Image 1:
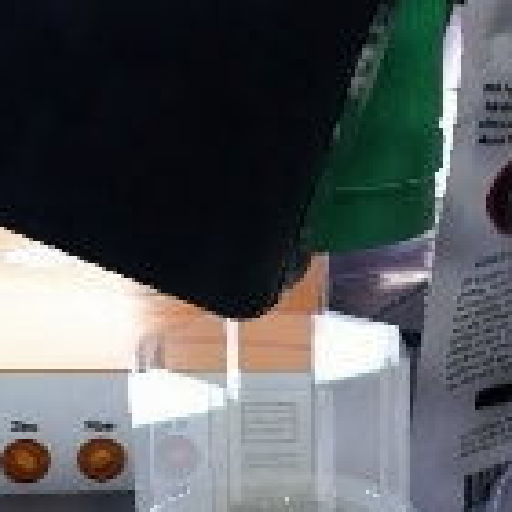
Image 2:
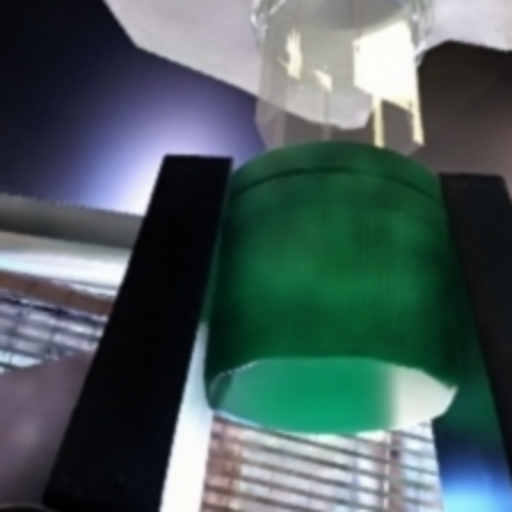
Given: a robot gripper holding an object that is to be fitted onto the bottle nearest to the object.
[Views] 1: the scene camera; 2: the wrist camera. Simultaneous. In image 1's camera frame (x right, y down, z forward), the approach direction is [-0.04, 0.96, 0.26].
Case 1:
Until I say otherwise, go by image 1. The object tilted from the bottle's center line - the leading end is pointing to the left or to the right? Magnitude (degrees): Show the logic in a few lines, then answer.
Leading end at (262, 218)
10 mm back along its center line: (261, 79)
If it were straight, that would be at (259, 79)
The difference has a component of 1.5 px to the right
At about 14.52 px/mm, that's 1.5 / 14.52 = 0.1 mm
Its back end leans asin(0.1 / 10) = 1° that way, so its leading end points to the left
Final answer: 1° left
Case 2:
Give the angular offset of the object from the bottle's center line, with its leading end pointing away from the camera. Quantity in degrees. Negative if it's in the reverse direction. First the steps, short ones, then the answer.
If it were straight, the object would be seen about 79° from end-on
It's seen about 79° from end-on
Its back end leans 79 - 79 = 0°
Final answer: 0
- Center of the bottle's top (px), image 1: (273, 346)
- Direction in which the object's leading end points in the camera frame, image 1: [-0.05, 0.97, 0.25]
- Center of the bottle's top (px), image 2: (340, 133)
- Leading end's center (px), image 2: (333, 205)
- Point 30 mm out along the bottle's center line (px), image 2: (337, 395)
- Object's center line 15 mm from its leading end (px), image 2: (330, 338)
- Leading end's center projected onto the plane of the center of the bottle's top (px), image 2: (335, 137)
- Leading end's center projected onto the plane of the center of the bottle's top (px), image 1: (265, 343)
